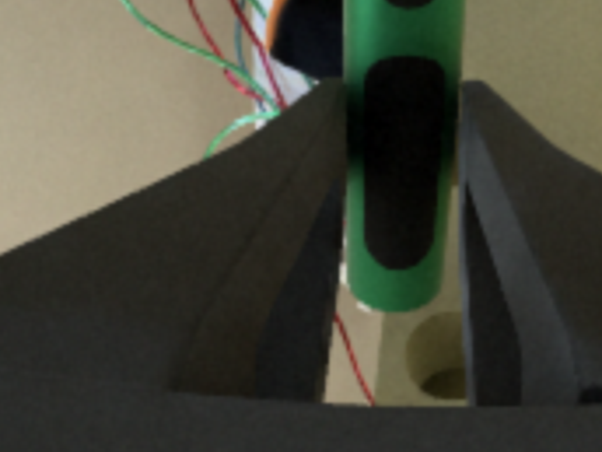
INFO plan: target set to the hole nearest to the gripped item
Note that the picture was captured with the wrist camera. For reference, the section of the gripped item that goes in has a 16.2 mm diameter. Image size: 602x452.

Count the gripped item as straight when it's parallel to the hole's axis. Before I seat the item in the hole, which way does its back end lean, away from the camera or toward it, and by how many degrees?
Away from the camera, by 14 degrees.
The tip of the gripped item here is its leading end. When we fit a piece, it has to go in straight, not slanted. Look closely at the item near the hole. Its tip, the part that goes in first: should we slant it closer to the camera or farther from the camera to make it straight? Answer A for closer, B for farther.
B
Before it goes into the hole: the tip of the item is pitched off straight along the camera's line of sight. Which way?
Toward the lens
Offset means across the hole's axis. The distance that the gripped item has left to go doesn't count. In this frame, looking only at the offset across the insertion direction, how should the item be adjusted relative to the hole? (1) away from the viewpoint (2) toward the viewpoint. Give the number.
2
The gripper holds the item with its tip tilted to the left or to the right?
The tip is tilted to the left.
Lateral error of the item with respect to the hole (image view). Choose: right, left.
Left
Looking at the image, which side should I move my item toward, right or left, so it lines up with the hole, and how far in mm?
Right, 8.5 mm
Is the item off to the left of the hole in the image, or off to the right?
It's off to the left.
